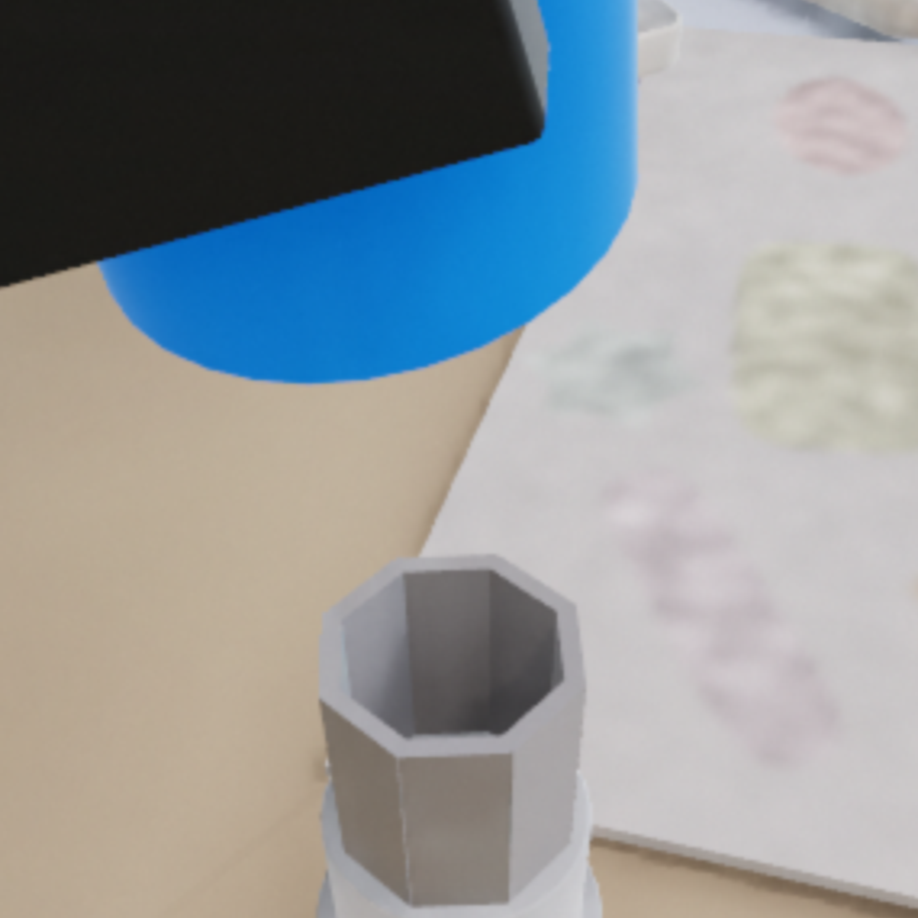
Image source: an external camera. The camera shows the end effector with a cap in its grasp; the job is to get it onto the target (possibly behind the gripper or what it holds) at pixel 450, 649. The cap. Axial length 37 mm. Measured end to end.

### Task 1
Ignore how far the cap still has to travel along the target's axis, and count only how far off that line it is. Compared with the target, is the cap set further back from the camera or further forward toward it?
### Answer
Further forward
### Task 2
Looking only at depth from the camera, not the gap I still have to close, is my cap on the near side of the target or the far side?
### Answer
It's on the near side.
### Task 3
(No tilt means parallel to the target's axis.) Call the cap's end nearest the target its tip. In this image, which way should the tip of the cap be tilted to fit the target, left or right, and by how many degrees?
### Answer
Left, 7 degrees
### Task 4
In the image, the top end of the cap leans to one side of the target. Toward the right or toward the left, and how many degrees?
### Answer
Toward the left, 7°
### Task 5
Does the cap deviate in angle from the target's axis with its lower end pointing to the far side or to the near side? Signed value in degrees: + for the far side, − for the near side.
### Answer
4
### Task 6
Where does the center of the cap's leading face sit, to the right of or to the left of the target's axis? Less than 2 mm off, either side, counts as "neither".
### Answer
left
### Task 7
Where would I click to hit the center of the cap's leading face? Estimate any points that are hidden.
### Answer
(364, 197)
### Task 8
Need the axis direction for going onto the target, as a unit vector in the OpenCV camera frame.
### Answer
[0.05, 0.60, 0.80]
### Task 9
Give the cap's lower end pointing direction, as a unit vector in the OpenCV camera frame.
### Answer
[0.16, 0.53, 0.83]
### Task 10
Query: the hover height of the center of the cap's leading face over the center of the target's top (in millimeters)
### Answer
35 mm
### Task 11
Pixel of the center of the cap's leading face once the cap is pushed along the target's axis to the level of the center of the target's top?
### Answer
(403, 690)
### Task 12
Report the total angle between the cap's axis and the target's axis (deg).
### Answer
8°
